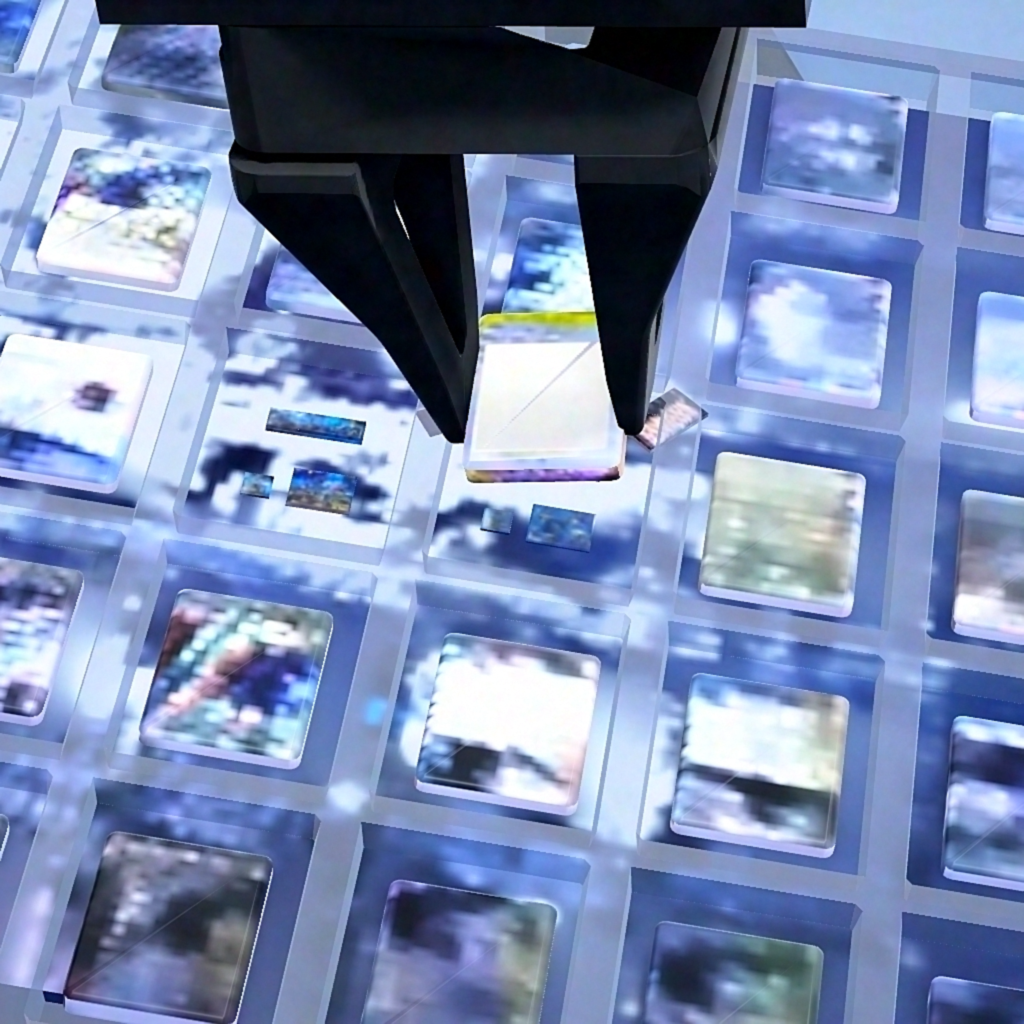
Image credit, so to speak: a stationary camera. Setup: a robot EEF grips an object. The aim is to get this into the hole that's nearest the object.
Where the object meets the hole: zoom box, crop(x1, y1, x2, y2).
crop(260, 250, 760, 750)
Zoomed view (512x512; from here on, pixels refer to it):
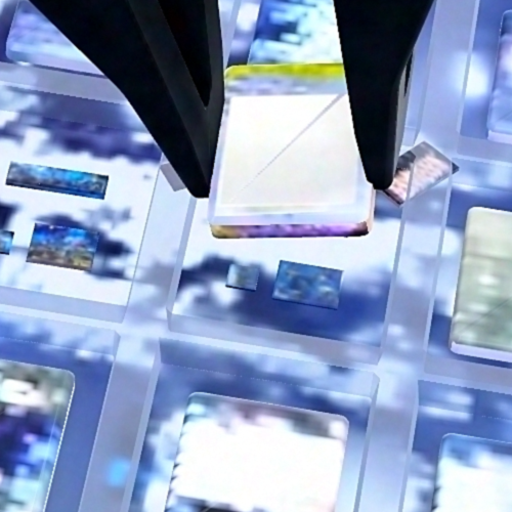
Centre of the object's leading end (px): [299, 159]
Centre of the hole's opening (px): [293, 229]
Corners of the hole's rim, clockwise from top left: [207, 117], [417, 151], [385, 348], [163, 312]
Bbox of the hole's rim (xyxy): [163, 117, 417, 348]
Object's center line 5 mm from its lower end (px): [294, 140]
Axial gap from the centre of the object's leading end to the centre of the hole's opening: 22 mm
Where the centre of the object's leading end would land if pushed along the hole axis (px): [287, 250]
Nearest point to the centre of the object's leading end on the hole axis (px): [305, 138]
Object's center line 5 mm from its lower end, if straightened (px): [302, 137]
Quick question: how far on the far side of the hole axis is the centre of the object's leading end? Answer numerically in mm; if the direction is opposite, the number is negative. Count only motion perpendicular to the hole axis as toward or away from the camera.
-5
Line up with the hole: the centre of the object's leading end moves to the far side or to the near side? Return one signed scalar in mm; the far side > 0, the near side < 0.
5
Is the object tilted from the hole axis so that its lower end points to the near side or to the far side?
Far side
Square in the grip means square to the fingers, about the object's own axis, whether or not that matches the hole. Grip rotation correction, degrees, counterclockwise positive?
-2.7°
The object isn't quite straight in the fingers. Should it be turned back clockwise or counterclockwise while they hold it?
It should be turned back clockwise, 2.7 degrees.
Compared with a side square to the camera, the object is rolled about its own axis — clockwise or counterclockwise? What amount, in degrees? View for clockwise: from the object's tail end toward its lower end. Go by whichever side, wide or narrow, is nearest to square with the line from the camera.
Clockwise, 15.5 degrees
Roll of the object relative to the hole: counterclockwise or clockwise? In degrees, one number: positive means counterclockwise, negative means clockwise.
2.8
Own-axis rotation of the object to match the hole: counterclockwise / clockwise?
Clockwise
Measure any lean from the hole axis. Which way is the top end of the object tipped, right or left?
It's tipped left.
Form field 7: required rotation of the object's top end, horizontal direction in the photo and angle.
Right, 12.6°
